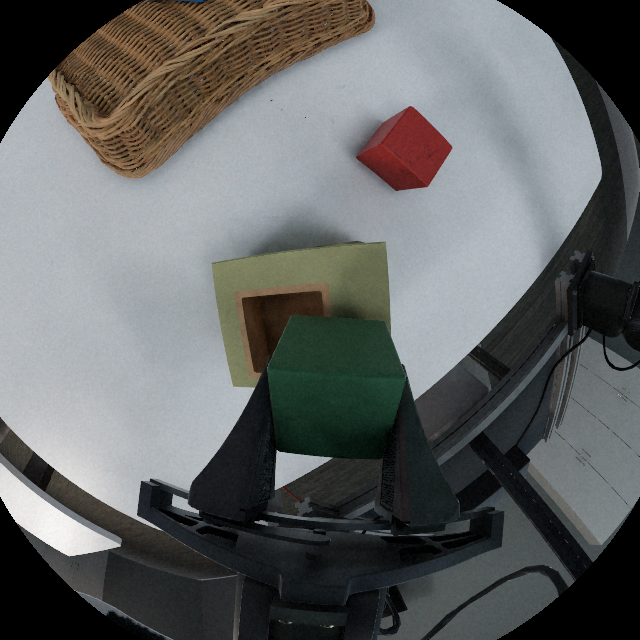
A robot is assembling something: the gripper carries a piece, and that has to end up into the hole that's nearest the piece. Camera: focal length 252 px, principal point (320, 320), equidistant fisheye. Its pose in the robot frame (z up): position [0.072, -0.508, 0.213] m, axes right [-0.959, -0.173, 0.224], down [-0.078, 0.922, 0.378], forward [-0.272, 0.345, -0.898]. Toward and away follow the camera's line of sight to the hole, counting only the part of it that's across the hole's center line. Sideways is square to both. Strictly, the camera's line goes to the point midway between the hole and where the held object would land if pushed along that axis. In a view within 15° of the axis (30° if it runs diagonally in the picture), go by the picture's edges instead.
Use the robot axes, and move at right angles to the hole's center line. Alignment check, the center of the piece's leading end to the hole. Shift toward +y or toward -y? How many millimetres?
-y, 2.0 mm

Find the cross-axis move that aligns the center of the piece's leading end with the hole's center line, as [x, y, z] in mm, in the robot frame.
[30.7, -2.0, -13.5]

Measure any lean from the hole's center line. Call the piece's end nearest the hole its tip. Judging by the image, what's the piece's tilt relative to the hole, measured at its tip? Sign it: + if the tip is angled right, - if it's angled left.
-8°

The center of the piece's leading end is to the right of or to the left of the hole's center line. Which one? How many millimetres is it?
right, 32.3 mm

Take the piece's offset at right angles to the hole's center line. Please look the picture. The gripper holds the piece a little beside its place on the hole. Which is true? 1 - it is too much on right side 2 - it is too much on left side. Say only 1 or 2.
1

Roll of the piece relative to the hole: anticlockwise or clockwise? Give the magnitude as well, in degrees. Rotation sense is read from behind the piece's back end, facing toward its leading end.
clockwise, 9°

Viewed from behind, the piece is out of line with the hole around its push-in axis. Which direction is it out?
Clockwise

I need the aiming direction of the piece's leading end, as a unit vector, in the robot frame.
[-0.31, -0.06, -0.95]

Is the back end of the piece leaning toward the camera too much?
No

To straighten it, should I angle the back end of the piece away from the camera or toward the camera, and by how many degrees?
Toward the camera, 7 degrees

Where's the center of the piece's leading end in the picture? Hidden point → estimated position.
(335, 357)

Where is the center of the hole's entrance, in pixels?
(284, 335)

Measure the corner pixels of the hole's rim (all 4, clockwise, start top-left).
(241, 297), (321, 290), (329, 372), (253, 372)

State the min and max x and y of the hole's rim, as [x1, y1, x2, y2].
[241, 290, 329, 372]

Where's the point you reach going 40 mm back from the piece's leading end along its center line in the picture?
(332, 406)

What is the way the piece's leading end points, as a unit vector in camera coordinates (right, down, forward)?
[0.09, -0.39, 0.91]

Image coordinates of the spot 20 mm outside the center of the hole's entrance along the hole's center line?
(273, 345)

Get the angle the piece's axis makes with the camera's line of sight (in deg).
32°

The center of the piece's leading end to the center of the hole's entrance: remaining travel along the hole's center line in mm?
11.0 mm

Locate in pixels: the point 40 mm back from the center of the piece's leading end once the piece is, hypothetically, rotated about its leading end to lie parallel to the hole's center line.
(325, 393)
